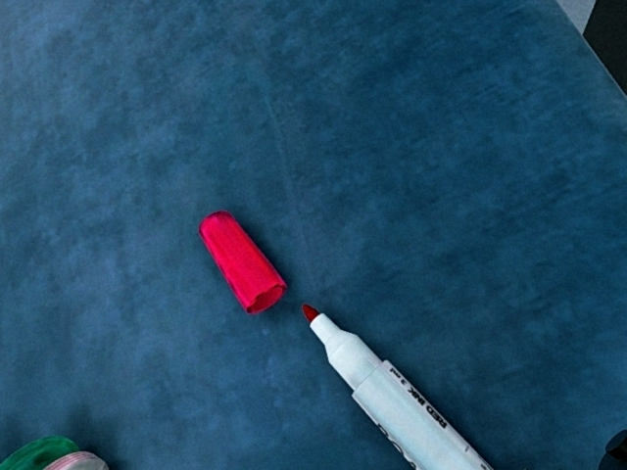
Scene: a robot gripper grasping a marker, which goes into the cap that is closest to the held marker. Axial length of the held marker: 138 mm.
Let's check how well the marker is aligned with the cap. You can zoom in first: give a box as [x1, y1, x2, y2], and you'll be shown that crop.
[210, 220, 380, 390]
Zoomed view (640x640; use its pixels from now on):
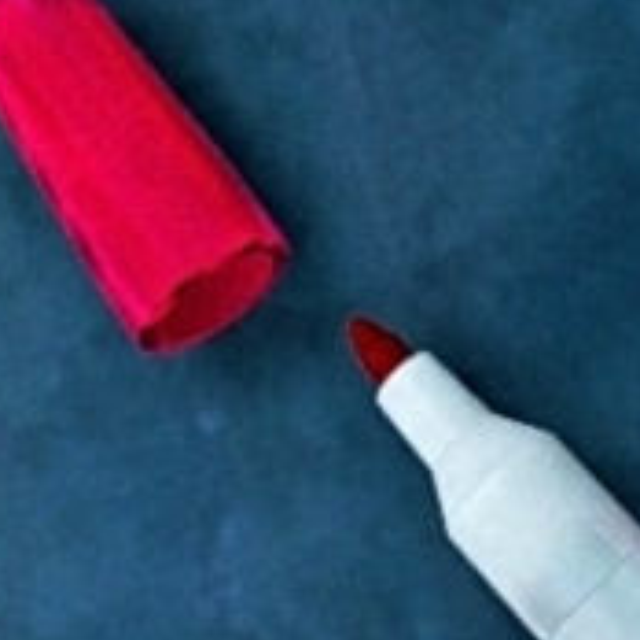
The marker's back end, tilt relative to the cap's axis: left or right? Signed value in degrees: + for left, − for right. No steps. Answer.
-6
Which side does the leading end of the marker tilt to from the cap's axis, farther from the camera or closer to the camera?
farther
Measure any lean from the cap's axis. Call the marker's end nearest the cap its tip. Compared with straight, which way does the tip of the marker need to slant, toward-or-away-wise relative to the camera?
Toward the camera
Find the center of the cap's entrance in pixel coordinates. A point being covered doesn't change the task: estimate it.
[216, 297]
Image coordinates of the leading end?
[352, 321]
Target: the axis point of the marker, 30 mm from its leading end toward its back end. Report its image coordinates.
[583, 575]
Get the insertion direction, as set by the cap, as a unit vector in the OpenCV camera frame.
[-0.58, -0.71, 0.40]
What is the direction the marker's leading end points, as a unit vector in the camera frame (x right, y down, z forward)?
[-0.65, -0.62, 0.43]
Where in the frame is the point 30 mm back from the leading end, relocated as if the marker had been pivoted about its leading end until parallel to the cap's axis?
[556, 601]
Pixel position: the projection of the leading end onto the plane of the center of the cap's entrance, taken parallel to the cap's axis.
[293, 240]
